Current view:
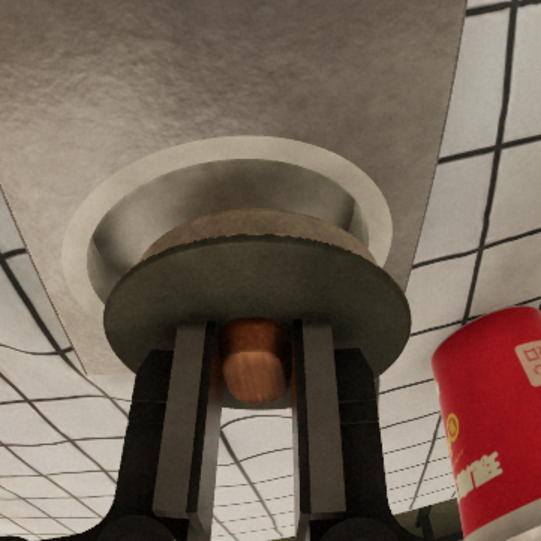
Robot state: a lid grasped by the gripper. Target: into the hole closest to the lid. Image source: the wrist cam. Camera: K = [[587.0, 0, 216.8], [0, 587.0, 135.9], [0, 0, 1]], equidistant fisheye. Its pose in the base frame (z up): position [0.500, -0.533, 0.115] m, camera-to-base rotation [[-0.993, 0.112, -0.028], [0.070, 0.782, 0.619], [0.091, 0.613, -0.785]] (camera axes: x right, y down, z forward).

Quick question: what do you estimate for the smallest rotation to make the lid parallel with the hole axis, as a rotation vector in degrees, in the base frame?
[-1, -9, 0]

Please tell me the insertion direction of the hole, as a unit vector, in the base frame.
[0.00, 0.00, -1.00]

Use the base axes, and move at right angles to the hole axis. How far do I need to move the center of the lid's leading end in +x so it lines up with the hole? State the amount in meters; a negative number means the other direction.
+0.0050

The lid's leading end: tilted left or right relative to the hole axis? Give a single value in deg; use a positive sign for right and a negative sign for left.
+9

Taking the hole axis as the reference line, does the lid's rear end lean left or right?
left

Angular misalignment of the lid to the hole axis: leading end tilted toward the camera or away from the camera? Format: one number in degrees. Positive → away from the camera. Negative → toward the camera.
+2

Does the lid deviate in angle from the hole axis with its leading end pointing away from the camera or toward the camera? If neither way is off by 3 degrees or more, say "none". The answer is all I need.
none
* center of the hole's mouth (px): (230, 267)
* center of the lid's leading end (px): (257, 293)
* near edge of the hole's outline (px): (211, 161)
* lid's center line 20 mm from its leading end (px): (255, 376)
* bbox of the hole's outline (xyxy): [86, 159, 368, 343]
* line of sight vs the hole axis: 51 degrees
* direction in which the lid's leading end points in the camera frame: [0.06, -0.61, 0.79]
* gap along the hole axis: 0.0076 m
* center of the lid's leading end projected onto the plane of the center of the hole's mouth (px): (253, 266)
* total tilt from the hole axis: 9 degrees
